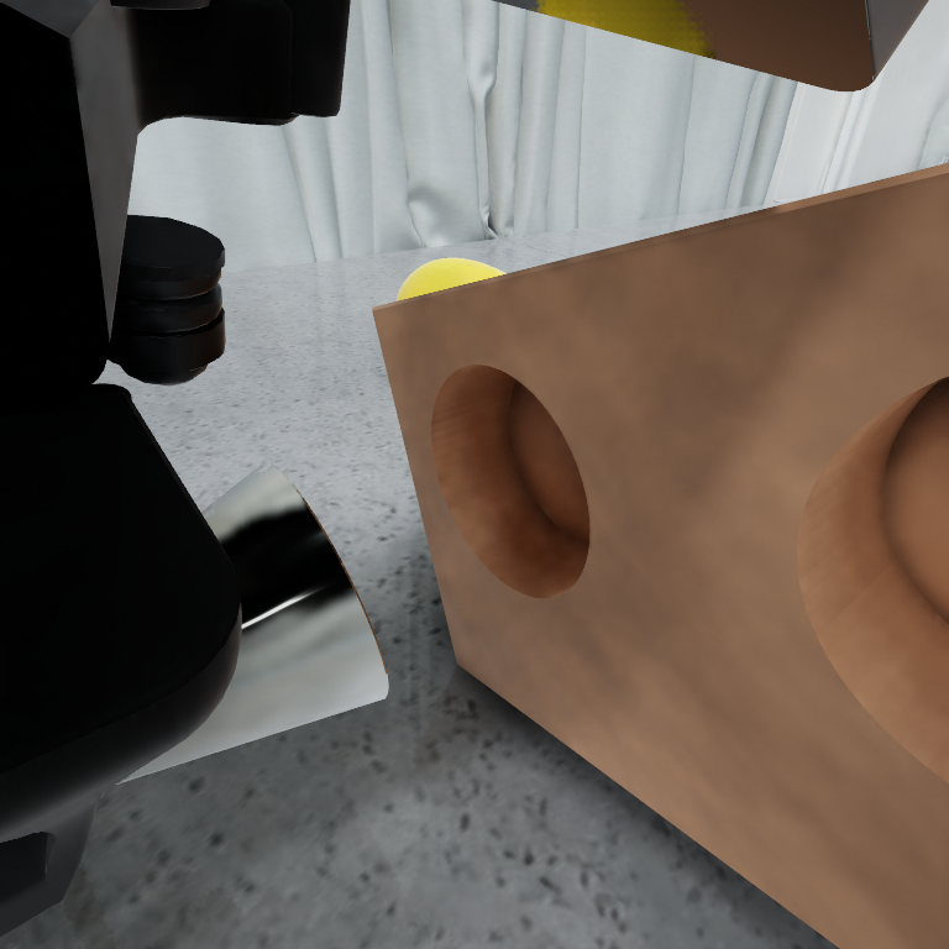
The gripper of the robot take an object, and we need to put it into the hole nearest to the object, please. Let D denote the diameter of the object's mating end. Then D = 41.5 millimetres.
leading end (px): (320,581)
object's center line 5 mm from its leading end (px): (291,596)
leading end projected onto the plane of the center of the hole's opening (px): (482,508)
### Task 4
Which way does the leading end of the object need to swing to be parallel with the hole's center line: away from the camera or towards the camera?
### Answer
away
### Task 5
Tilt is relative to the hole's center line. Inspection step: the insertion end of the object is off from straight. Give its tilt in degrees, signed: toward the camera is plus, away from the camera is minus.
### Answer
3°
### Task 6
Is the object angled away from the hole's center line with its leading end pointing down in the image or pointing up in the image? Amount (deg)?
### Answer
up, 4°
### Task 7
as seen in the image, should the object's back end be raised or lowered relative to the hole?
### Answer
it should be raised.
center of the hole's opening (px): (498,485)
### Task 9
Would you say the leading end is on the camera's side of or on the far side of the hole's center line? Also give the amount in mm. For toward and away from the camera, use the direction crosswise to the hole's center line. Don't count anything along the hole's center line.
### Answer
far side, 8.4 mm
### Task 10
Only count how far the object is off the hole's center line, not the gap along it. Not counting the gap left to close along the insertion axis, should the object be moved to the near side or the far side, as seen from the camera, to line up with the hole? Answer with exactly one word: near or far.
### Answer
near
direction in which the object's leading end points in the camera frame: [0.79, -0.40, 0.47]
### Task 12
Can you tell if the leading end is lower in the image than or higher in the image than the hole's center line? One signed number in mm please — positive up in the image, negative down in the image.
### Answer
-2.7
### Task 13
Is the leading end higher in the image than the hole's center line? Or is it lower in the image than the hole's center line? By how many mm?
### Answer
lower, 2.7 mm
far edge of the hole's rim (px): (448,509)
